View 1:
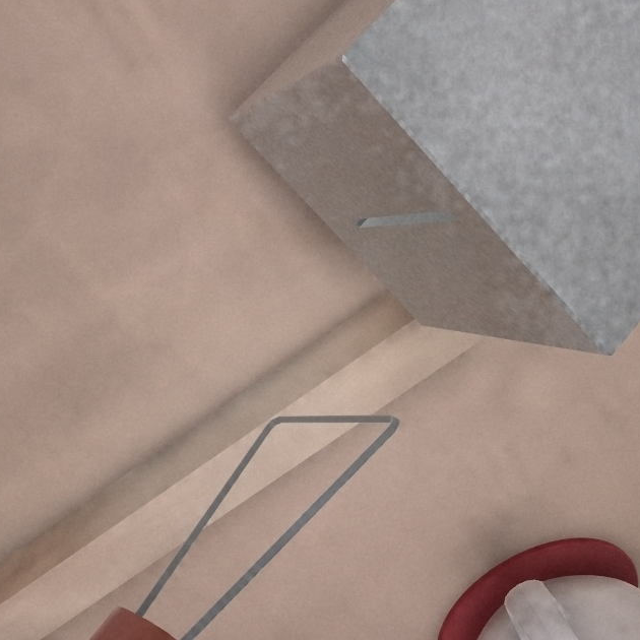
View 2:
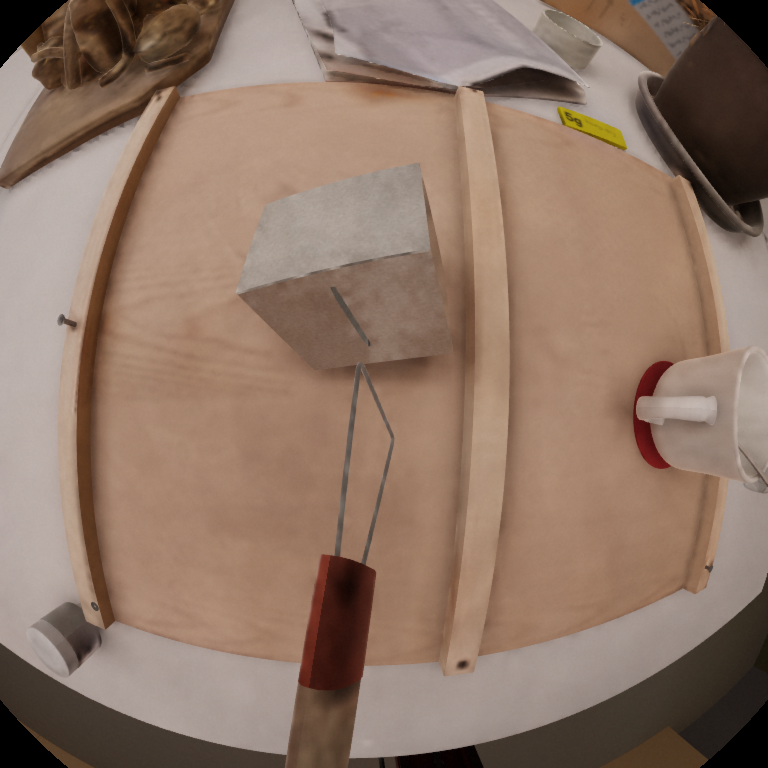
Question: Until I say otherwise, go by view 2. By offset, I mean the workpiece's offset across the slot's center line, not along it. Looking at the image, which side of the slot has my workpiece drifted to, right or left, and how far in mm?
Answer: Right, 9.9 mm

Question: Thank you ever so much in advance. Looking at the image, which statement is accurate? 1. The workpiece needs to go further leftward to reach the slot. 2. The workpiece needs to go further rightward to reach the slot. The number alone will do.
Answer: 1

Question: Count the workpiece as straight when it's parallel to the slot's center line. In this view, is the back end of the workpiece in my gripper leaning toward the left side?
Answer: Yes

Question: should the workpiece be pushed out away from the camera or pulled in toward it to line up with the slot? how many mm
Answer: pushed out away from the camera, 12.0 mm

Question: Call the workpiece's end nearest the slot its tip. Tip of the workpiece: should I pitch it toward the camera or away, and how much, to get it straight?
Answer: Toward, 14°

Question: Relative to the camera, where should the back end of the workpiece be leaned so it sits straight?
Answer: Away from the camera

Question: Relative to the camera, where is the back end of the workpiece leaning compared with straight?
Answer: Toward the camera
